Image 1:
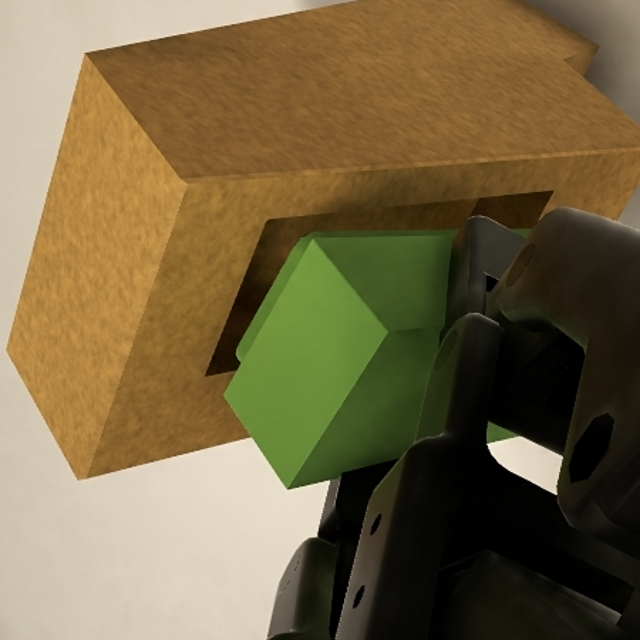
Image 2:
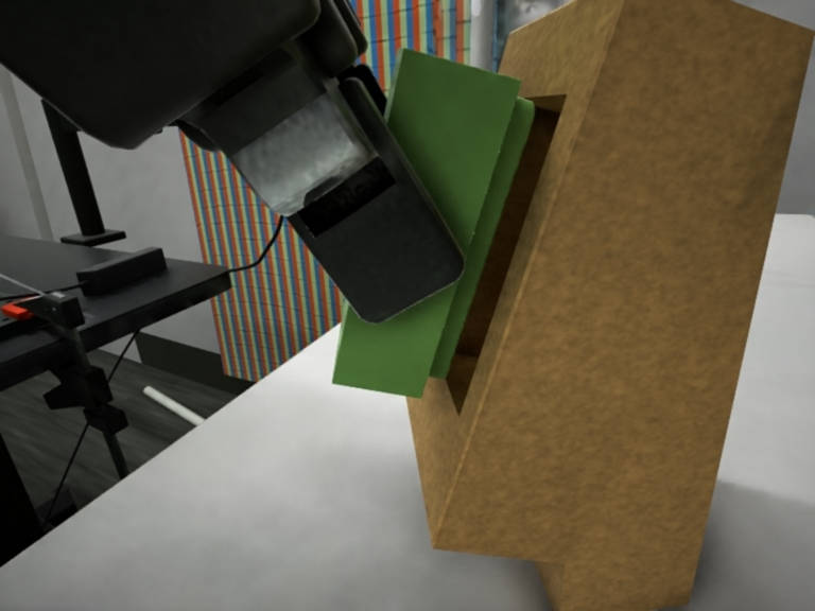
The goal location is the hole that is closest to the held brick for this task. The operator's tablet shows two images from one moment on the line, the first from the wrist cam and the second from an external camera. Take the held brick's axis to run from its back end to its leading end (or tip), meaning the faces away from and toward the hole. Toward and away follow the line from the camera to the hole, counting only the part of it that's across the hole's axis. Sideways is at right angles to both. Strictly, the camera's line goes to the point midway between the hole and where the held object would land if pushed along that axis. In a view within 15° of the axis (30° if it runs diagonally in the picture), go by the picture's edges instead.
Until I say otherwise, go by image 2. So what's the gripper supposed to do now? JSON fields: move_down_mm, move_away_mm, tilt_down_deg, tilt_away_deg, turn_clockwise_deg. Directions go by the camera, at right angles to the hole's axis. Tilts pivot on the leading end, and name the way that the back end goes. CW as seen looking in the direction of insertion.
{"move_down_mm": 1.9, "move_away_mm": 1.5, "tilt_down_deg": -1, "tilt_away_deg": -2, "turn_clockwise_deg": -7}
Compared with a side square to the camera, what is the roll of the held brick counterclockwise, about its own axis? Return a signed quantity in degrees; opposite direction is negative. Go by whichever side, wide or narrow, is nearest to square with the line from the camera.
-17
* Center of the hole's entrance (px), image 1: (390, 277)
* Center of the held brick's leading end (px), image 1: (395, 288)
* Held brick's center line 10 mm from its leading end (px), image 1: (429, 328)
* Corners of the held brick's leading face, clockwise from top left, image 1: (301, 229), (538, 226), (466, 332), (228, 359)
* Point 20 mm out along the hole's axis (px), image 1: (458, 356)
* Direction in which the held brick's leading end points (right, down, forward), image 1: [-0.56, -0.65, 0.51]
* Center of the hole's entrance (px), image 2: (485, 251)
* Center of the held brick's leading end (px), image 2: (474, 240)
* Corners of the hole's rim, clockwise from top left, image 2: (510, 98), (567, 94), (458, 418), (435, 349)
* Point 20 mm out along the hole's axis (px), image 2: (397, 231)
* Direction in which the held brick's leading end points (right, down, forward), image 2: [0.97, 0.19, 0.15]
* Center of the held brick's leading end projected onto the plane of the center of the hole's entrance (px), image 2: (490, 243)
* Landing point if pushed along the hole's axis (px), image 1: (383, 274)
